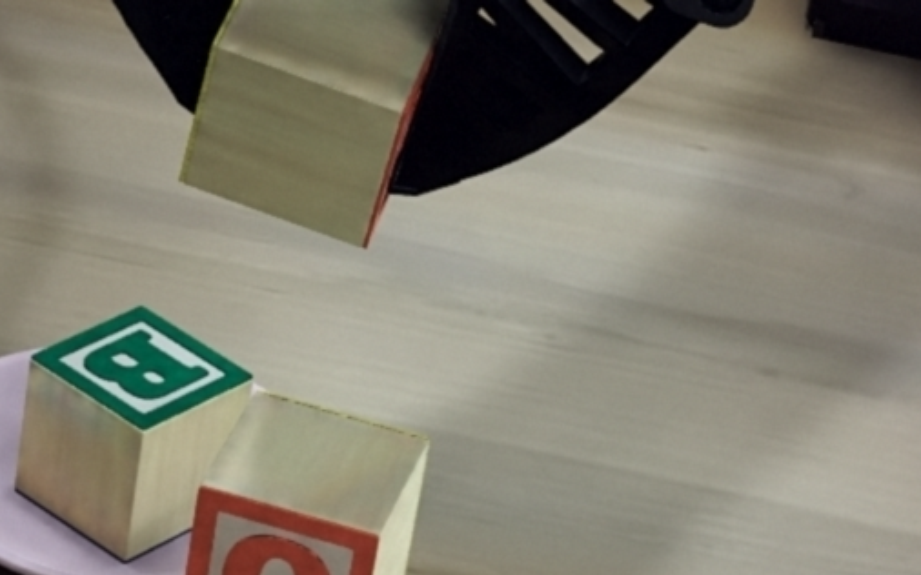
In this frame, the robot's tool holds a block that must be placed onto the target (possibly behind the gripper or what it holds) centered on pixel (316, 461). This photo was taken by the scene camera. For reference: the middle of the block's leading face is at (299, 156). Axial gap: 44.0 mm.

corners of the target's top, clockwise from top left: (255, 387), (432, 437), (379, 538), (196, 486)
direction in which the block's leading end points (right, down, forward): [-0.24, 0.67, 0.70]
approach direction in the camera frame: [-0.17, 0.83, 0.53]
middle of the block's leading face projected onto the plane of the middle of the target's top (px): (261, 394)
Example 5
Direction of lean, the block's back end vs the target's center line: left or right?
right
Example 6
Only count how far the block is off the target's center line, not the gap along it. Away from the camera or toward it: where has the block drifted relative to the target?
Away from it
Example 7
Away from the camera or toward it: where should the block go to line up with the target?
Toward it
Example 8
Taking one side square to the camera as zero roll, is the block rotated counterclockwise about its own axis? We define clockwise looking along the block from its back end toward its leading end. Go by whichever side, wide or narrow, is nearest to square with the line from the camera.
no
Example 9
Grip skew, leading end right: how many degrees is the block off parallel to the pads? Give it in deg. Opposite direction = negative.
0.1
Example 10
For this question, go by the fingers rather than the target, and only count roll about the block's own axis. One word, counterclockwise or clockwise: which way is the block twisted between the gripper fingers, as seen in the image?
counterclockwise
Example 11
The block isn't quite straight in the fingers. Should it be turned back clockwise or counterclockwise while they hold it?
It should be turned back clockwise, 1.5 degrees.
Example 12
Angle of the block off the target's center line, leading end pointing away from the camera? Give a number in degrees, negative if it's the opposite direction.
13.3
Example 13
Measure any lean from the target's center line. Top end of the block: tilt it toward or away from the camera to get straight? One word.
away
